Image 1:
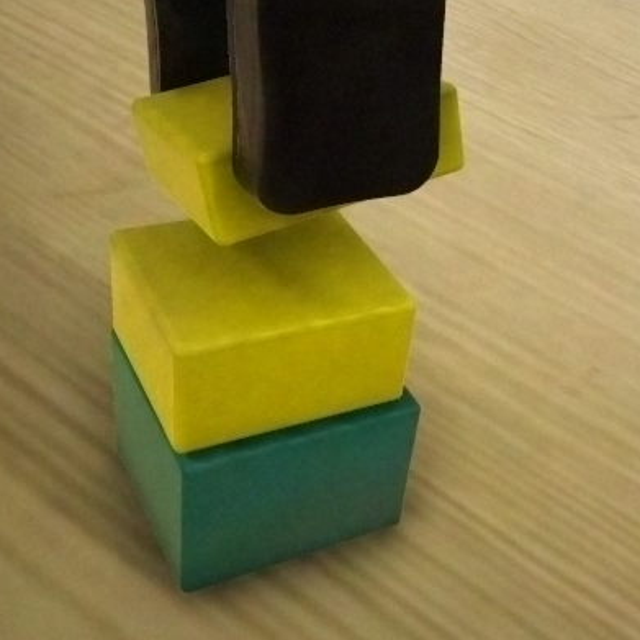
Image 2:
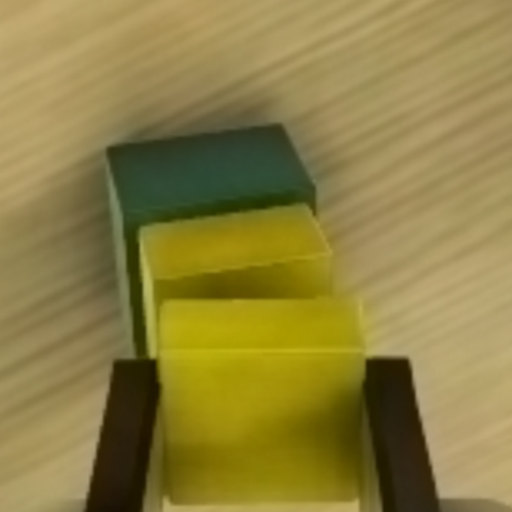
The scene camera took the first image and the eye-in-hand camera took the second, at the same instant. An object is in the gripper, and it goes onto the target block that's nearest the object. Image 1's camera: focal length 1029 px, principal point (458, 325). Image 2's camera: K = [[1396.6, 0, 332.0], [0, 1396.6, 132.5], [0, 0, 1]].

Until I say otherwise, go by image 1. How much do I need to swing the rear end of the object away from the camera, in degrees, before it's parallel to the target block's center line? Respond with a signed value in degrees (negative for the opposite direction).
-7
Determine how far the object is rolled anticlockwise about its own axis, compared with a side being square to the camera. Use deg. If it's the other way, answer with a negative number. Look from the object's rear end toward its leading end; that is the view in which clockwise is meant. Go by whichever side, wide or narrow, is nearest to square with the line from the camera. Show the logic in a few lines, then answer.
Across its leading end, its midline runs from (181, 213) to (414, 142)
Square to the camera, that would run from (175, 197) to (428, 154)
So it's rolled about 19° anticlockwise
Final answer: +19
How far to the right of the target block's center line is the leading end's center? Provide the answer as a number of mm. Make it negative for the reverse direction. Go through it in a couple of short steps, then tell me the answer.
Leading end at (303, 175), target block at (263, 264)
Gap along the axis ≈ 12.2 mm
Pushed straight on, it lands at (297, 256)
Its miss has a component of 33.4 px to the right
Scale that way ≈ 7.69 px/mm
Offset = 33.4 / 7.69 = 4.3 mm
Final answer: +4.3
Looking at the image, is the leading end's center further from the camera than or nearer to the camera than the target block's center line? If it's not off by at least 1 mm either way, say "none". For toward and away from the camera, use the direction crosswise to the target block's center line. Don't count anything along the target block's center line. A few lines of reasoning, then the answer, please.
Image 1: leading end at (303, 175), target block at (263, 264)
Image 2: leading end at (262, 375), target block at (248, 354)
Let g be the gap along the axis, d the offset away from image 1's camera, and s the offset to the right in image 1
s ≈ 4.3 mm
In image 1 it looks 11.5 mm out along the axis: 0.83 g + 0.55 d - 0.01 s = 11.5
In image 2 it looks 3.5 mm out along the axis: 0.61 g - 0.5 d - 0.62 s = 3.5
Solving: g = 12.2 mm, d = 2.6 mm
Final answer: further
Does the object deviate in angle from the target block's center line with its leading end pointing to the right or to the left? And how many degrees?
15° right
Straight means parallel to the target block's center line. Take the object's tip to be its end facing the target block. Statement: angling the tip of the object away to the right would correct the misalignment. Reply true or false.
false
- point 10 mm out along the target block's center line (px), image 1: (267, 197)
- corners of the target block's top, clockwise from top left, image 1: (106, 226), (330, 195), (422, 302), (175, 352)
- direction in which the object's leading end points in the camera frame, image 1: [0.11, 0.86, 0.50]
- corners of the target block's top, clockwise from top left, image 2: (151, 280), (335, 252), (336, 422), (165, 453)
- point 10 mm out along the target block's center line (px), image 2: (262, 393)
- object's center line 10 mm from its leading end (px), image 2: (262, 428)
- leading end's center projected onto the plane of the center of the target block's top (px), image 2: (245, 328)
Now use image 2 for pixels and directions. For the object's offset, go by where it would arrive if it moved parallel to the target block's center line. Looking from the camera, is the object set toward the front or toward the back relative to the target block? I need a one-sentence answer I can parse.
It is set toward the front.
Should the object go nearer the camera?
No
